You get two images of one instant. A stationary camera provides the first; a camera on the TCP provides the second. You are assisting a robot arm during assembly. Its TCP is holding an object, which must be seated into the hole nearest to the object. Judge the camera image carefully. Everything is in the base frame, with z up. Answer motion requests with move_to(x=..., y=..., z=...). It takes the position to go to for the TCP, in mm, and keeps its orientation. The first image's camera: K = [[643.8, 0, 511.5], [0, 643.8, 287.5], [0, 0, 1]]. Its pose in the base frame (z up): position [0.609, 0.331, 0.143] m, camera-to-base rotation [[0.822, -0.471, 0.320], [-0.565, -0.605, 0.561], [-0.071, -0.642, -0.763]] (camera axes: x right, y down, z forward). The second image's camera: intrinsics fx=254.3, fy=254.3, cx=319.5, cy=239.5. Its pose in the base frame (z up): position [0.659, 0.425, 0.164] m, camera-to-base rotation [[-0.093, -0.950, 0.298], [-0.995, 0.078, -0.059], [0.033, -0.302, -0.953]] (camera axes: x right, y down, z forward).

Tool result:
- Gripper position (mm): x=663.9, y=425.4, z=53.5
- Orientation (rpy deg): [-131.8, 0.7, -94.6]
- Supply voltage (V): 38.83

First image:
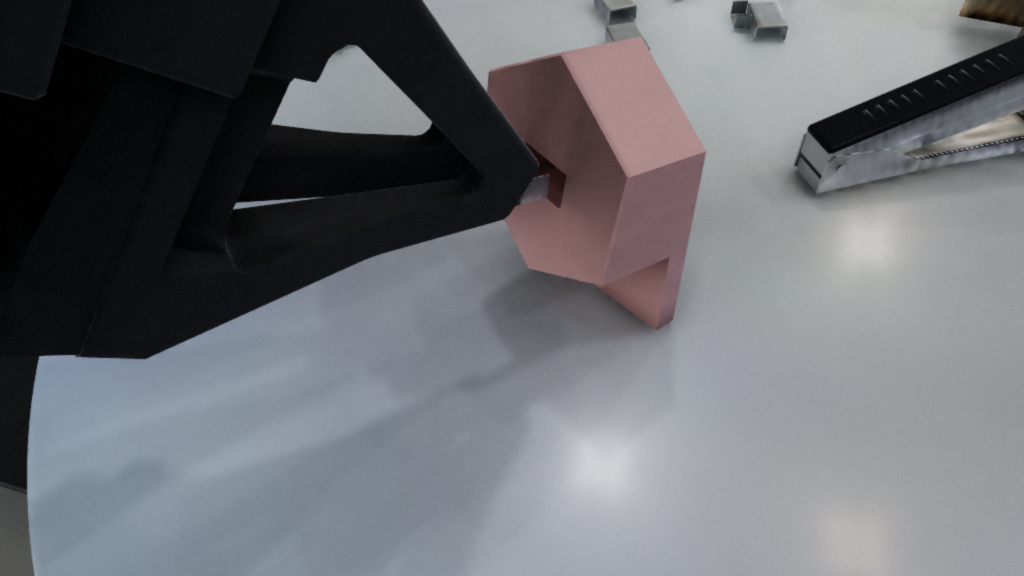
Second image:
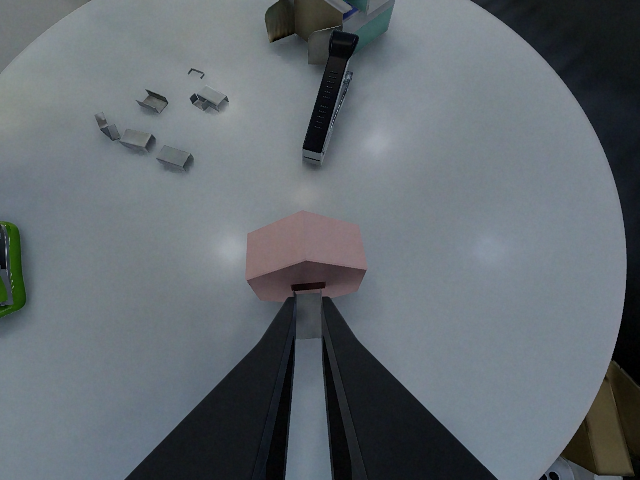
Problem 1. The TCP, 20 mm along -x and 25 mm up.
move_to(x=643.9, y=425.4, z=78.5)

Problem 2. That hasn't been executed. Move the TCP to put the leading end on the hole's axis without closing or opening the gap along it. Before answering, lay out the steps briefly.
Now at x=663.9, y=425.4, z=53.5
Move by x=-0.1, y=-0.5, z=-0.3
x: 663.9 - 0.1 = 663.8
y: 425.4 - 0.5 = 424.9
z: 53.5 - 0.3 = 53.2
Final answer: move_to(x=663.8, y=424.9, z=53.2)
